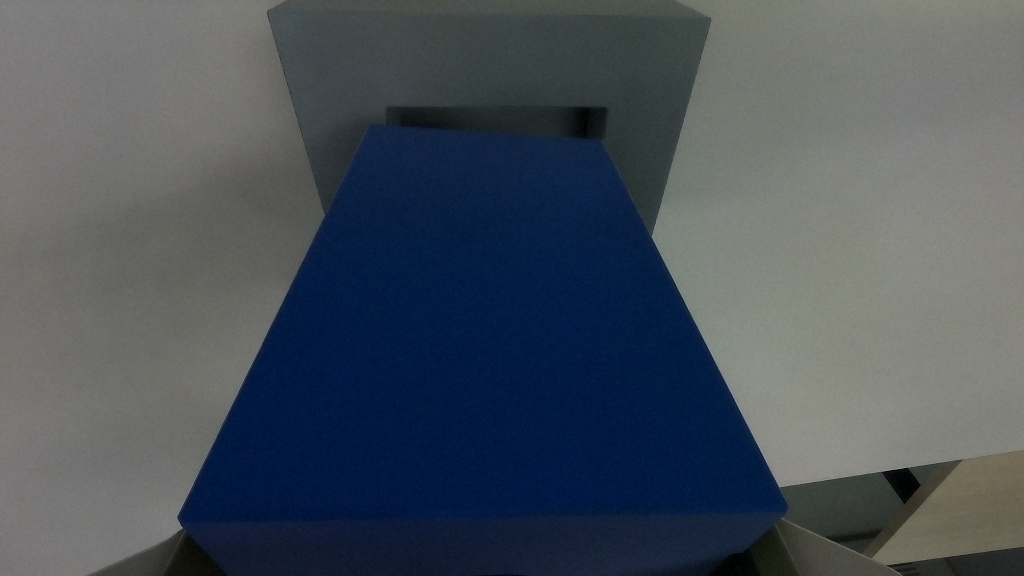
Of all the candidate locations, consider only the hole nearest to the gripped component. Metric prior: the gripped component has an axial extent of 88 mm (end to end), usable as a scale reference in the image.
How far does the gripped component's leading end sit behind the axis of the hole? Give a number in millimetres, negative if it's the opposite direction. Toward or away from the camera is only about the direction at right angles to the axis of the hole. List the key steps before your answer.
Leading end at [483, 230], hole at [497, 205]
Gap along the axis ≈ 20.9 mm
Pushed straight in, it lands at [481, 184]
Its miss has a component of 21.2 px toward the viewer
Scale that way ≈ 3.43 px/mm
Offset = 21.2 / 3.43 = 6.2 mm
So: -6.2

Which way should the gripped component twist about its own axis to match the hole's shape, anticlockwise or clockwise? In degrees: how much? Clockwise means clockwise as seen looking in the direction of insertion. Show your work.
Across its leading end, its midline runs from [380, 225] to [581, 234]
Matched to the hole, that would run from [380, 231] to [582, 229]
So it's rolled about 4° clockwise
So: anticlockwise, 4°

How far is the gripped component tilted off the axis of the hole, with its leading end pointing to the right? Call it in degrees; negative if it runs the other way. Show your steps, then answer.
Leading end at [483, 230]
50 mm back along its center line: [485, 434]
If it were straight, that would be at [488, 434]
The difference has a component of 3.1 px to the left
At about 7.35 px/mm, that's 3.1 / 7.35 = 0.4 mm
Its tail end leans asin(0.4 / 50) = 0° that way
So: 0

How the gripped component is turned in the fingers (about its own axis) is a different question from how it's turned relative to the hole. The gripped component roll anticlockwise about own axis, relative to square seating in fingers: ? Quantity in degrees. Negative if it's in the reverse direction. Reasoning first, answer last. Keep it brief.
Across its leading end, its midline runs from [380, 225] to [581, 234]
Square in the fingers, that would run from [380, 228] to [582, 232]
So it's rolled about 2° clockwise
So: -2

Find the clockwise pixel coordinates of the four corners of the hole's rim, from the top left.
[384, 106], [608, 106], [581, 277], [411, 281]

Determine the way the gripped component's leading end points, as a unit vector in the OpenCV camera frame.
[-0.05, -0.65, 0.75]
